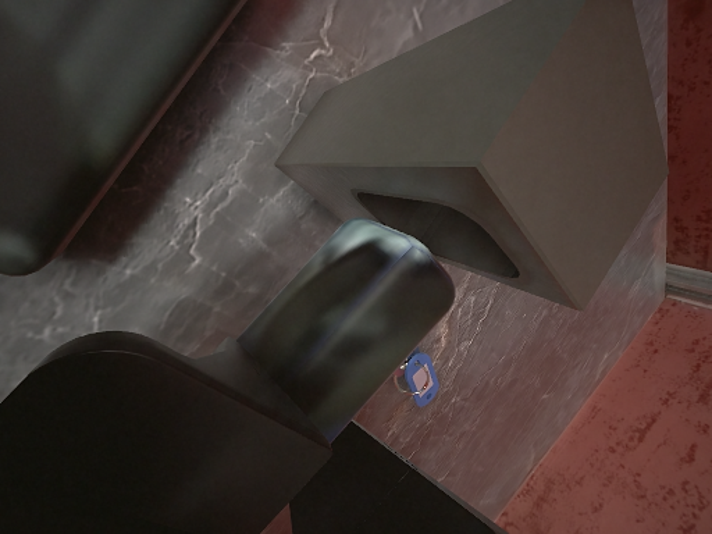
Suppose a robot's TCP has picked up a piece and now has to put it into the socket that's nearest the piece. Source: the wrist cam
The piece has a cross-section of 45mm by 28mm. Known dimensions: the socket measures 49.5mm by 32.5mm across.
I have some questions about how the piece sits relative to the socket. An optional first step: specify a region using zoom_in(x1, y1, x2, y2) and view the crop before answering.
zoom_in(170, 104, 600, 534)
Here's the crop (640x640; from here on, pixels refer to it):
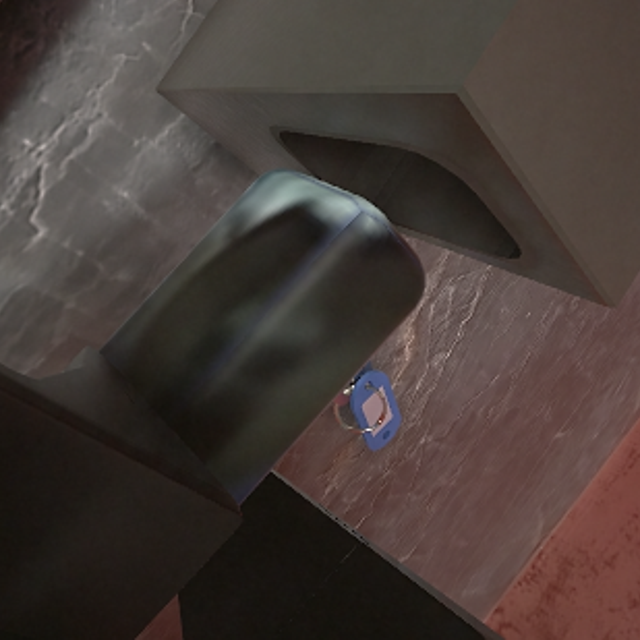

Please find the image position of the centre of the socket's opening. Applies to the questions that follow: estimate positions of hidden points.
(384, 189)

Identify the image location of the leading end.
(352, 209)

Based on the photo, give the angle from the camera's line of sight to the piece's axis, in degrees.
79 deg

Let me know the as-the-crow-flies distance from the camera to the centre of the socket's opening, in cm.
9.3 cm

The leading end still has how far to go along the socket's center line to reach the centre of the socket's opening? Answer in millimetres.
4.6 mm

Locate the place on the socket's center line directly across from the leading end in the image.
(371, 209)

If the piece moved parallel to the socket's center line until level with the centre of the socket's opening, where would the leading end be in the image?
(364, 191)

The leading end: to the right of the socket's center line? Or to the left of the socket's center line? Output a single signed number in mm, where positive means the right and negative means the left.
-3.1

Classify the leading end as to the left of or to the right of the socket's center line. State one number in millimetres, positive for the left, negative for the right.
+3.1

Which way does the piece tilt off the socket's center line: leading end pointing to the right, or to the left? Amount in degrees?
Right, 9 deg

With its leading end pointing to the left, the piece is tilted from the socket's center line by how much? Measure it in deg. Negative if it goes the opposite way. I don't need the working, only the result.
-9

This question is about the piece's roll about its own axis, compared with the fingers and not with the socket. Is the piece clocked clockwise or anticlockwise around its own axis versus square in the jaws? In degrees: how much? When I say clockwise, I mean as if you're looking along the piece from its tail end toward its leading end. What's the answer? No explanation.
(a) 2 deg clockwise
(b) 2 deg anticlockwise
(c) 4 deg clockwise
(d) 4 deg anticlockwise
a

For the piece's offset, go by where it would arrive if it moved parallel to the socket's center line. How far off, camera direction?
8.9 mm too far from the camera.

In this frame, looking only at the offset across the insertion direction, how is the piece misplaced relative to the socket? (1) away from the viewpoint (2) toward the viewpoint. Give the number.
1

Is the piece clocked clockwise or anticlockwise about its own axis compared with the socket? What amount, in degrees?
Anticlockwise, 4 deg

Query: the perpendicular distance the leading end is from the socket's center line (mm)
9.4 mm
